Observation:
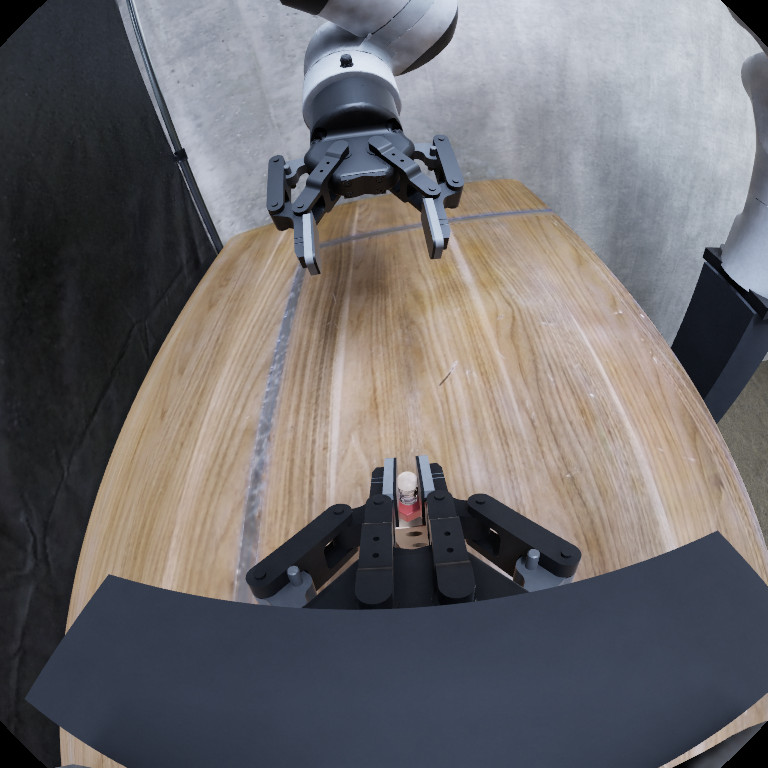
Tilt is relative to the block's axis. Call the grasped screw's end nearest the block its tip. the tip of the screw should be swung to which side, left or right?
right
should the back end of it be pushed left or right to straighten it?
left
